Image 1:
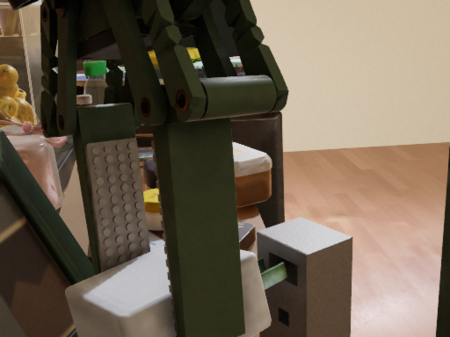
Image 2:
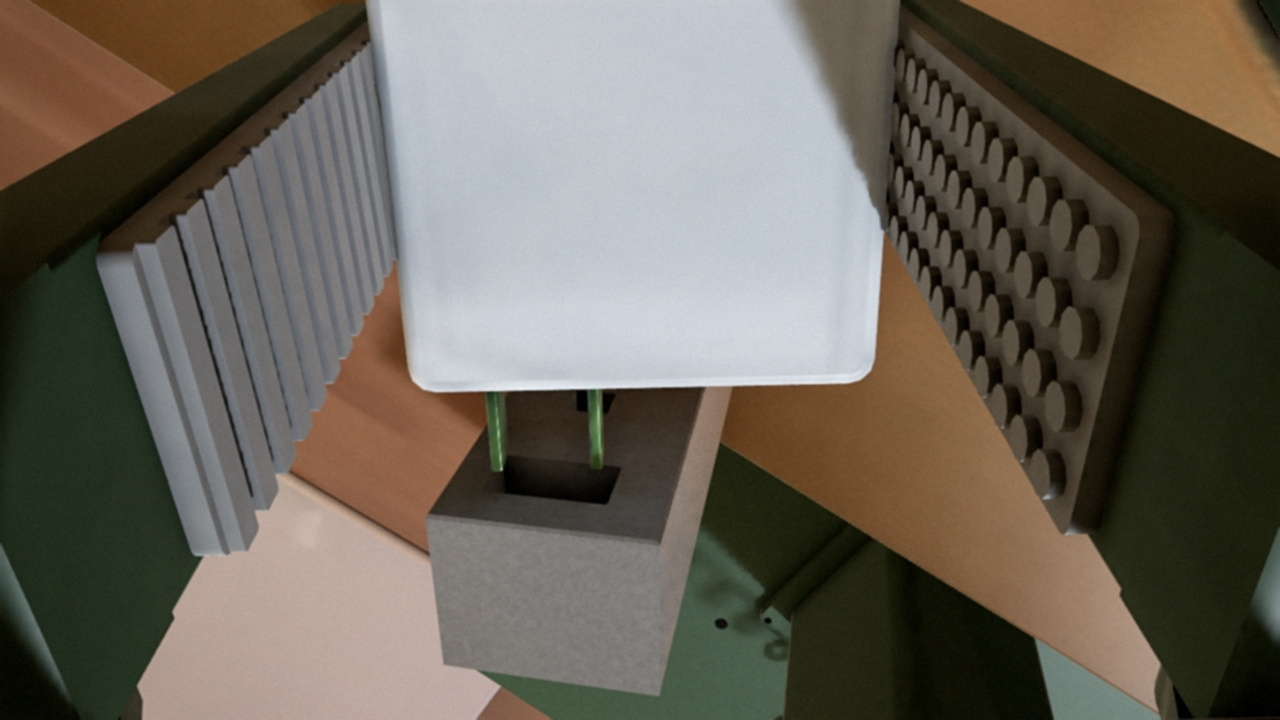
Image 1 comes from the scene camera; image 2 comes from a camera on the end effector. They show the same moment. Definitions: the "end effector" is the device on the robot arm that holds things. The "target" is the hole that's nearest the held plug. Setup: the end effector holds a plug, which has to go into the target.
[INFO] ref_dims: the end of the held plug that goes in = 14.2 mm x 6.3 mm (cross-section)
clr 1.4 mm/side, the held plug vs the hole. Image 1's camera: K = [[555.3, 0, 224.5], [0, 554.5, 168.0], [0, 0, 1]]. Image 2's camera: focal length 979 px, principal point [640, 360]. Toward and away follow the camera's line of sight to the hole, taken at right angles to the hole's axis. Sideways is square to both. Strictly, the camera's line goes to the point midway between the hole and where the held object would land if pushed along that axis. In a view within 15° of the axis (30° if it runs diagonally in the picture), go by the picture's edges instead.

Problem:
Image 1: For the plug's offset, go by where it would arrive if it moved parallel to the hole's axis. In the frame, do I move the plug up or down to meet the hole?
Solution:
down
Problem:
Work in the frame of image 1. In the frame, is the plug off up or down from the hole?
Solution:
up
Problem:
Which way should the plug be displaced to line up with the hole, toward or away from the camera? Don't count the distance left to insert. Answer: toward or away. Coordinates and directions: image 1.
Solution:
away
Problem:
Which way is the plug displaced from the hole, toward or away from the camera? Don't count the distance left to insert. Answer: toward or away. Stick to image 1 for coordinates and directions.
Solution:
toward
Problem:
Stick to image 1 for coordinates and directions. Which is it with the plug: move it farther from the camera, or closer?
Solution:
Move it farther from the camera, 1 mm.
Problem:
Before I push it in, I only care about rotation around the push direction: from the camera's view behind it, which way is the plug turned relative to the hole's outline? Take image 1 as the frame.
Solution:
Counterclockwise
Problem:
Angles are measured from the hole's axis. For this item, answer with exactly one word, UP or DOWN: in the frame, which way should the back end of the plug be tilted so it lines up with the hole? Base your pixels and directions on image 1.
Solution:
UP
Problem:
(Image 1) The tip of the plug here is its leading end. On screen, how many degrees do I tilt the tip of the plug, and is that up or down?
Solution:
5°, down
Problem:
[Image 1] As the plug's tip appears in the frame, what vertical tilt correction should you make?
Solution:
Tip tilted down
